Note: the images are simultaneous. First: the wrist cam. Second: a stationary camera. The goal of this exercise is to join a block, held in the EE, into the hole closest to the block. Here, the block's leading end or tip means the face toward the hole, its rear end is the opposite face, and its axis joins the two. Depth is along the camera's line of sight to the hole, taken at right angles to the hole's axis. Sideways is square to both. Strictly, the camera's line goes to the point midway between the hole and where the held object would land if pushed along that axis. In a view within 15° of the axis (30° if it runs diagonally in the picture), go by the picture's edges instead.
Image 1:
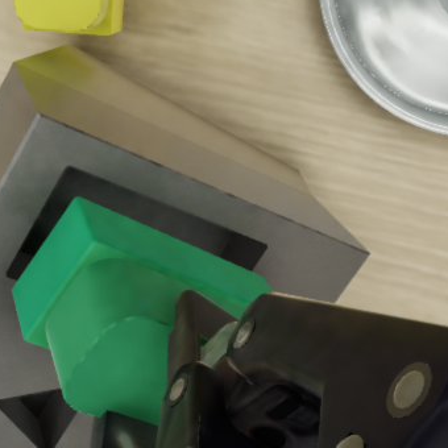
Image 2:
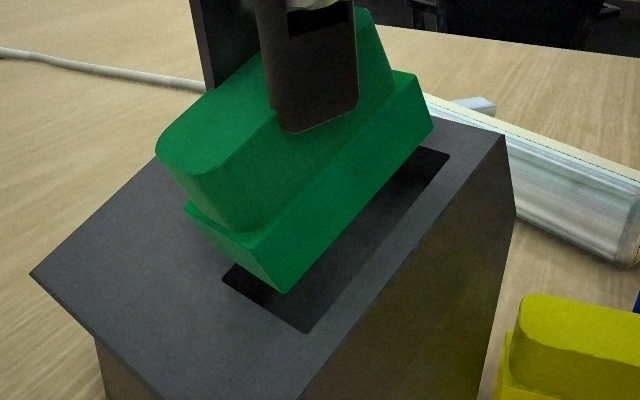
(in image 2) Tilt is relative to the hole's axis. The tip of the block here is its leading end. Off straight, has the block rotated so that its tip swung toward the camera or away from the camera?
Toward the camera

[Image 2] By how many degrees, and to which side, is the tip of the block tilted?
3° to the right

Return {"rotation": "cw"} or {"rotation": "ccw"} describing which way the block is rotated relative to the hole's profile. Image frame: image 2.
{"rotation": "cw"}

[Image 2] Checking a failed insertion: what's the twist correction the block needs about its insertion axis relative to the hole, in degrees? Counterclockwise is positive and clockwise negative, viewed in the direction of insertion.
3°

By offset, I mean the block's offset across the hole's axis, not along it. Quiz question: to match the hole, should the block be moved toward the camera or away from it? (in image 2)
Toward it

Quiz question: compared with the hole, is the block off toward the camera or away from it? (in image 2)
Away from it
